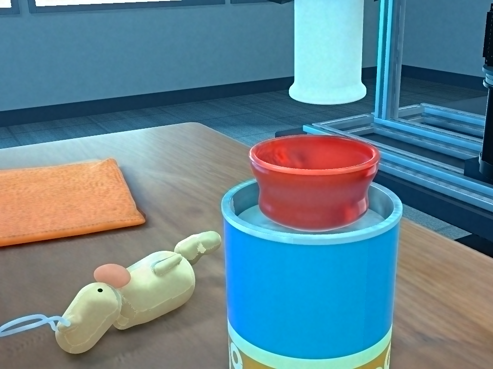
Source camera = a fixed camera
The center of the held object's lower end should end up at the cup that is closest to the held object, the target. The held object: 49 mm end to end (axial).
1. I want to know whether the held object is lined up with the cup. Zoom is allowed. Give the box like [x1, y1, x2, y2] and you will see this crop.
[200, 0, 470, 270]
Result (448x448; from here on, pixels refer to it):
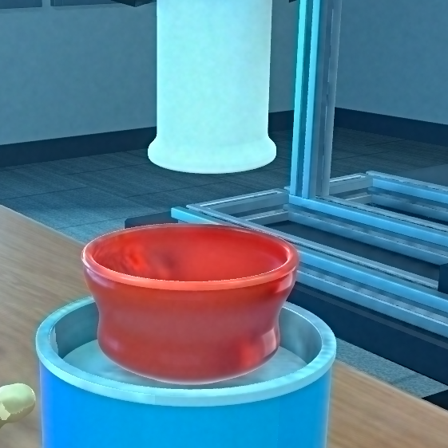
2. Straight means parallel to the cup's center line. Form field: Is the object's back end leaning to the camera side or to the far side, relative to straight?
The back end leans 4° to the camera side.
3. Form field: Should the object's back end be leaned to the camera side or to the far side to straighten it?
The back end should be leaned 4° to the far side.
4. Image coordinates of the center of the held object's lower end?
x=211, y=156
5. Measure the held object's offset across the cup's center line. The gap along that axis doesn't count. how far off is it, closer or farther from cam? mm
farther, 18.8 mm
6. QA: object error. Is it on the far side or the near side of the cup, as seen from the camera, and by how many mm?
Far side, 18.8 mm
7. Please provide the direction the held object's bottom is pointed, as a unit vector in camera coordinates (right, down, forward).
[0.04, 0.91, 0.41]
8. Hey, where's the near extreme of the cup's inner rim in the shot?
x=187, y=280
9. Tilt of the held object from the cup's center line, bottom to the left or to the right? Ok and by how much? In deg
right, 1°
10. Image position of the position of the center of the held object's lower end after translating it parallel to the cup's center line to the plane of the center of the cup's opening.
x=209, y=227
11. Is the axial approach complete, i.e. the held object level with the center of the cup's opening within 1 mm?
no
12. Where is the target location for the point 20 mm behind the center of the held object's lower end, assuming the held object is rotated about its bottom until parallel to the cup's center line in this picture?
x=213, y=67
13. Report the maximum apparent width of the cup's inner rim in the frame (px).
198 px
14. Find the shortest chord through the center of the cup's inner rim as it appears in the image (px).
56 px
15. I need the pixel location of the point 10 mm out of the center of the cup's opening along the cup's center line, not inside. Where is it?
x=189, y=205
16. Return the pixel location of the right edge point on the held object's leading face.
x=275, y=155
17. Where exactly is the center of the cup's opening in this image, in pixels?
x=189, y=249
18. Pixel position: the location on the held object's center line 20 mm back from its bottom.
x=212, y=68
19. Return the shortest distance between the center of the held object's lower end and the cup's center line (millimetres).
19.4 mm
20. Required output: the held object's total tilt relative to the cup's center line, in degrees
5°
